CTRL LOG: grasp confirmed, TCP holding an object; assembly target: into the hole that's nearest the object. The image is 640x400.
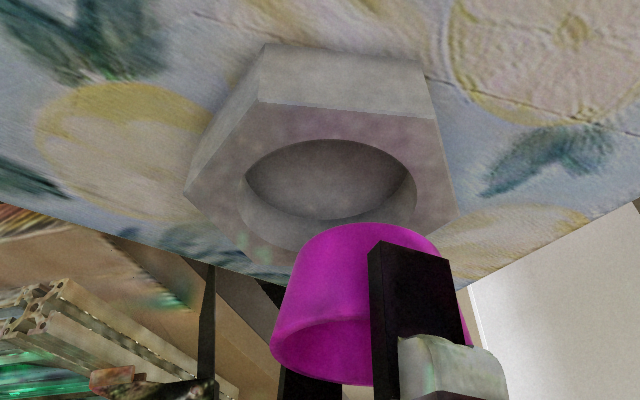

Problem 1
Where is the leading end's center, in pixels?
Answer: [367, 258]
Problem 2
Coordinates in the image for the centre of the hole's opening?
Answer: [326, 206]
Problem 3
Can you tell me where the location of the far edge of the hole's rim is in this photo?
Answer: [332, 254]
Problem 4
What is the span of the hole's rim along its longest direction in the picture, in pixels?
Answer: 181 px
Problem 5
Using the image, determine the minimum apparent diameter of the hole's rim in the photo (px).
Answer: 115 px
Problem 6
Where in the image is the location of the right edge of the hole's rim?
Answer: [416, 200]
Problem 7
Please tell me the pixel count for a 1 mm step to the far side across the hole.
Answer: 1.9
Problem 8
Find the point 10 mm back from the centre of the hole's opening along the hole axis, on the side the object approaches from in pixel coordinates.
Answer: [327, 231]
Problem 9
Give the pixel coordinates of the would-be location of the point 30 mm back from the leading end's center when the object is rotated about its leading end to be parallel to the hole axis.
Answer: [376, 344]
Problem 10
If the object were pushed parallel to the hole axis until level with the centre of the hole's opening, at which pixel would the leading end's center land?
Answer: [365, 236]
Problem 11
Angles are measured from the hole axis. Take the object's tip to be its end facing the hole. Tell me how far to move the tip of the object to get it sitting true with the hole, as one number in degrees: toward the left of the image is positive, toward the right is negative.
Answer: 4°
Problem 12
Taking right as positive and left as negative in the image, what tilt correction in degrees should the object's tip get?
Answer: -4°
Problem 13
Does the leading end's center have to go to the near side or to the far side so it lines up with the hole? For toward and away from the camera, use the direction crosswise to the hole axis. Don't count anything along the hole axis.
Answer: near side
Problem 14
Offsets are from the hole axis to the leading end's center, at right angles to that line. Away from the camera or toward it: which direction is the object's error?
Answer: Away from the camera.
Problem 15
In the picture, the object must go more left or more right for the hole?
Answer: More left
